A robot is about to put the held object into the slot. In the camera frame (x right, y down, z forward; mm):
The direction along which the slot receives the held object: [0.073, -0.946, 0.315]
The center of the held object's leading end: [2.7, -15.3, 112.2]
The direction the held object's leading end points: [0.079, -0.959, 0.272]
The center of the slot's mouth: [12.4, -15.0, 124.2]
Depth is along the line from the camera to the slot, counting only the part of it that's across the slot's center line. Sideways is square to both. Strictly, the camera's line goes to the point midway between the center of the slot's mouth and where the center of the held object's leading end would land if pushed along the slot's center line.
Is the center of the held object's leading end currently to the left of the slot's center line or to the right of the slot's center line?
Left

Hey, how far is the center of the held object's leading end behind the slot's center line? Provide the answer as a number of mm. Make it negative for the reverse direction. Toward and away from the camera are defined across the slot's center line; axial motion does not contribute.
-11.8

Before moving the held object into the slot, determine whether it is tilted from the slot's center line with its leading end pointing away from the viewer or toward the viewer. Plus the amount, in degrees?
3 degrees toward
